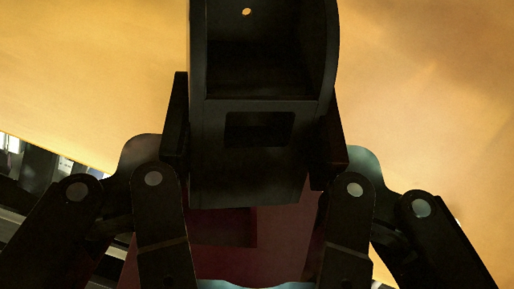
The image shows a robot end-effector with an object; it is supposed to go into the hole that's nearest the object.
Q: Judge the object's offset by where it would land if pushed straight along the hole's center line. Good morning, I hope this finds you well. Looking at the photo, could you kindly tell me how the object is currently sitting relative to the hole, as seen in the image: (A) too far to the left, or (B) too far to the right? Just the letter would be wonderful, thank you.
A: B

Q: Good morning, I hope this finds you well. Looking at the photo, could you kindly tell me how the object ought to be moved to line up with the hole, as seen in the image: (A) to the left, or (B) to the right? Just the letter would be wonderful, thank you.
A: A

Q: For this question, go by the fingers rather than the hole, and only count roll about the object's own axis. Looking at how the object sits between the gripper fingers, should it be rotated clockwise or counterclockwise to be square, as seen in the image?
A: Clockwise

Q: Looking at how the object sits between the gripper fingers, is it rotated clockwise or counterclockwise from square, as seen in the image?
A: Counterclockwise

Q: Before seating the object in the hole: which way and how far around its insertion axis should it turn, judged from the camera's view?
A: clockwise 9.5°

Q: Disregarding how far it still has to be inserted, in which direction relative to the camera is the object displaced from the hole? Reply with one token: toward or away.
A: toward

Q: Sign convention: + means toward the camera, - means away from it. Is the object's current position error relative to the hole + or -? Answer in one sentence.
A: The error is +.

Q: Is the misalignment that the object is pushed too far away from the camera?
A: No
